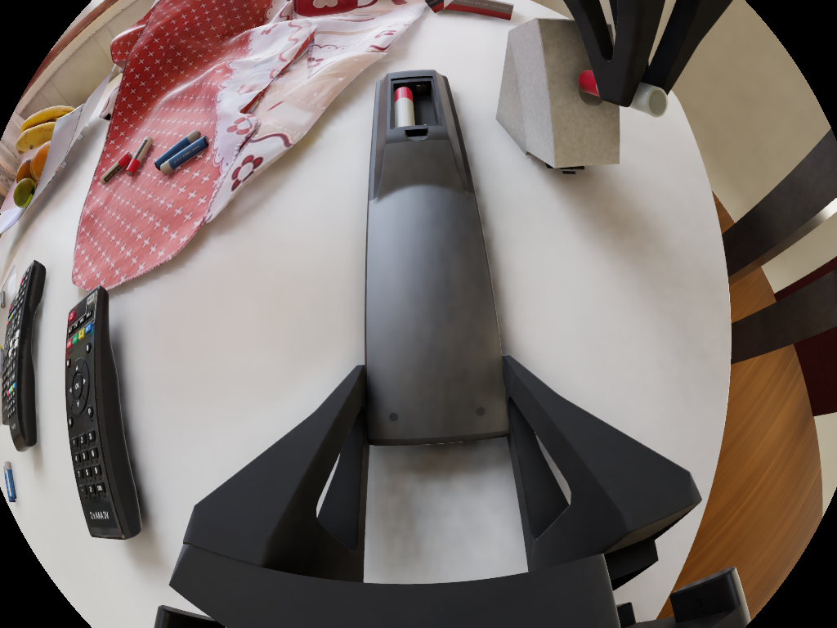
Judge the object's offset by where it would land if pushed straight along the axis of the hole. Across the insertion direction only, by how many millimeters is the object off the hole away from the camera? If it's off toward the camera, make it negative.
-3 mm
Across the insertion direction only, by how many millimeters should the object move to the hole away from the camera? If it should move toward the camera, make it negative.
+3 mm
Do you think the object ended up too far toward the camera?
Yes
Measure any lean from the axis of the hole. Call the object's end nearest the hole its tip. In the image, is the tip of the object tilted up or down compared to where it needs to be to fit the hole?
up
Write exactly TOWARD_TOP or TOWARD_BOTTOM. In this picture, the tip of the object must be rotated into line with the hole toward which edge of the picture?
TOWARD_BOTTOM
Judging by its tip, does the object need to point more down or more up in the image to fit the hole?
down
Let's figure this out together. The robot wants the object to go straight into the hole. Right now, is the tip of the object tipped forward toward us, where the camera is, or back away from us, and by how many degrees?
Forward toward us, 2 degrees.
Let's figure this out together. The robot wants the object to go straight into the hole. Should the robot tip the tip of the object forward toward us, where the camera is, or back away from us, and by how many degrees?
Back away from us, 2 degrees.
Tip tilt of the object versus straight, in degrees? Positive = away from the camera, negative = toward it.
-2°
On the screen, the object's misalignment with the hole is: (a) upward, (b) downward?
(a) upward
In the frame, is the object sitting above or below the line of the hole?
Above
